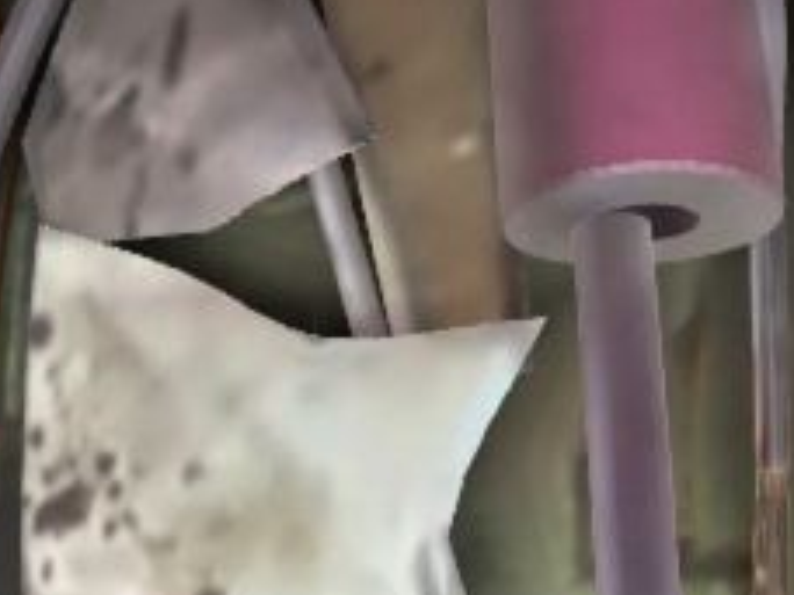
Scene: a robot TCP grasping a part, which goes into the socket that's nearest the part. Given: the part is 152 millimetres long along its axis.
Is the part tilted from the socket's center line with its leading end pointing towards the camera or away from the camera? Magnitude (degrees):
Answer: Away, 1 degree
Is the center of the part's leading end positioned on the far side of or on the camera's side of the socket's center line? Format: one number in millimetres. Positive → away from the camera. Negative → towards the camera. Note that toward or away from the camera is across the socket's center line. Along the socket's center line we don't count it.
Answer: -2
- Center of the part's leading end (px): [611, 226]
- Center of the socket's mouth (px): [643, 223]
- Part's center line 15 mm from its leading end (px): [630, 456]
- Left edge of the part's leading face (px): [572, 229]
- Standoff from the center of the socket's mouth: 1 mm
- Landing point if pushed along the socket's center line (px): [610, 214]
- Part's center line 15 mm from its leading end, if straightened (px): [630, 456]
